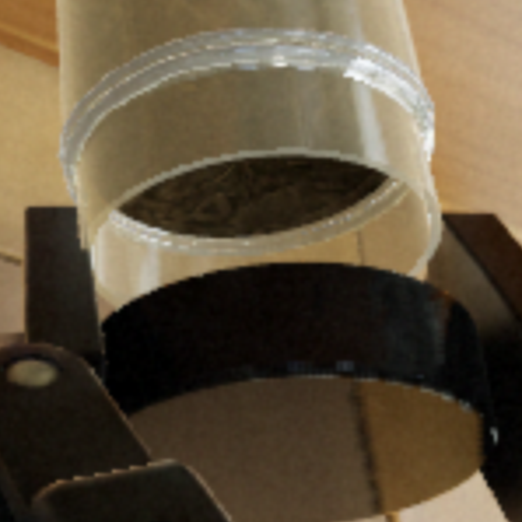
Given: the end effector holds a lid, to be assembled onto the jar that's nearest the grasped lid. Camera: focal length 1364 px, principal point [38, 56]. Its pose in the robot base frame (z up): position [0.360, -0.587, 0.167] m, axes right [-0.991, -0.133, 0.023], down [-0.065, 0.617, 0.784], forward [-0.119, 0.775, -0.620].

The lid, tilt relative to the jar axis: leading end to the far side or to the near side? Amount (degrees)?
0°

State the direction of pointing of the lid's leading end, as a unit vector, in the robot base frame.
[-0.02, -0.01, -1.00]

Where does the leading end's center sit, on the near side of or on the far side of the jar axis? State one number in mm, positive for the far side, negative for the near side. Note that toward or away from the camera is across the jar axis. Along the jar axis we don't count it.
+11.2

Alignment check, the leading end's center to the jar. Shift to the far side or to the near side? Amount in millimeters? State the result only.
11.2 mm to the near side

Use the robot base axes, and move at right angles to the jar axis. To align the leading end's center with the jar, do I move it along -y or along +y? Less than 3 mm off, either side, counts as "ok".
-y

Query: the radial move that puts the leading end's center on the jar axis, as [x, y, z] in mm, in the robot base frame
[3.7, -10.5, 0.0]

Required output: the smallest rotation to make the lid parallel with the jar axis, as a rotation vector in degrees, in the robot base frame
[0, -1, 0]

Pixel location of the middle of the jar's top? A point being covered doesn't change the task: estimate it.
[259, 249]

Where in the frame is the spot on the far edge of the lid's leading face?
[286, 434]

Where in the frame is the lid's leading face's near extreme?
[262, 261]

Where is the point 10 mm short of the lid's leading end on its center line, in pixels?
[285, 441]

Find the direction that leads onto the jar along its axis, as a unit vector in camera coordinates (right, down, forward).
[-0.02, -0.78, 0.62]

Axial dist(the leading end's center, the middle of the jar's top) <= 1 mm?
No

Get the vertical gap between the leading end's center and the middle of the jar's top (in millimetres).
7.9

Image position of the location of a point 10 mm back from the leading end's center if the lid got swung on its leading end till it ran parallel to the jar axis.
[287, 441]

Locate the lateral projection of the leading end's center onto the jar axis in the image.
[268, 313]

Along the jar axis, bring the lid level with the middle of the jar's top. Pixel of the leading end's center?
[267, 296]
